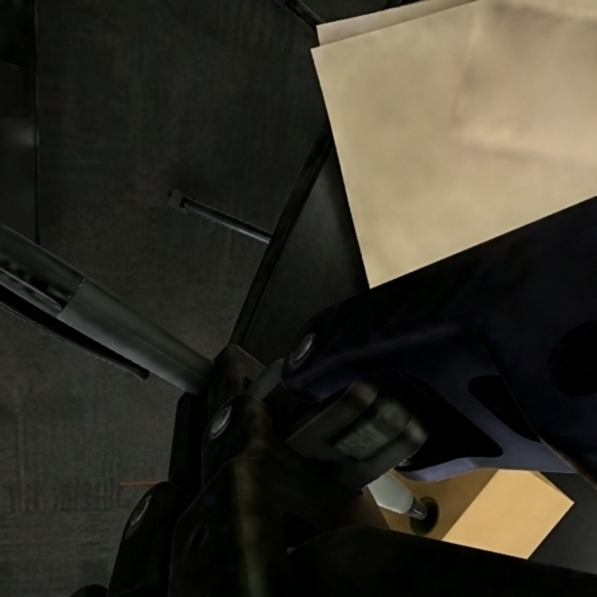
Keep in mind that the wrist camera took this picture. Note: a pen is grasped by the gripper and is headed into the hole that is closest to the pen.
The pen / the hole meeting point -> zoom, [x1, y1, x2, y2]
[350, 450, 480, 580]
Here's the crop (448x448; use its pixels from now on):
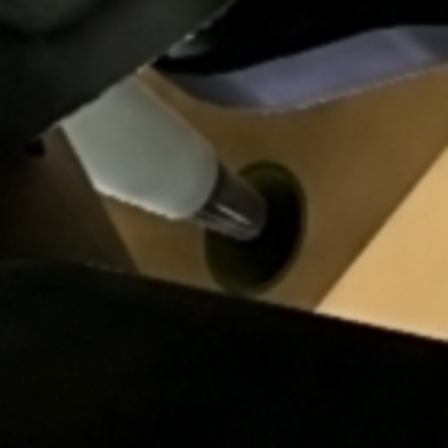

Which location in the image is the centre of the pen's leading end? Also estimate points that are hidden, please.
(250, 217)

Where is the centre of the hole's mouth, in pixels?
(254, 227)

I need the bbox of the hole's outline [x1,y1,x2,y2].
[210, 169, 300, 288]

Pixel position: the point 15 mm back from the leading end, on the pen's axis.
(132, 144)

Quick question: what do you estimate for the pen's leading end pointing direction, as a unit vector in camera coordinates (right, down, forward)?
[0.73, 0.56, 0.39]

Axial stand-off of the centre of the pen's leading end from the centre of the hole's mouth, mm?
2.5 mm

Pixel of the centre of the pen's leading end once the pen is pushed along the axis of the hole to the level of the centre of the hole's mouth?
(270, 228)

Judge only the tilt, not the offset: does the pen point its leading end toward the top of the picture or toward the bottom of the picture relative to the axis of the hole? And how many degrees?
Down, 2 degrees

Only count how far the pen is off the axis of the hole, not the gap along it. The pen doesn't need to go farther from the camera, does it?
Yes, it does.

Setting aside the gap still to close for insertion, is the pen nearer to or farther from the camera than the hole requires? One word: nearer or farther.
nearer

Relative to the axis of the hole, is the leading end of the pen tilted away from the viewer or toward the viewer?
Away

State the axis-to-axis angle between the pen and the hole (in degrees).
3 degrees
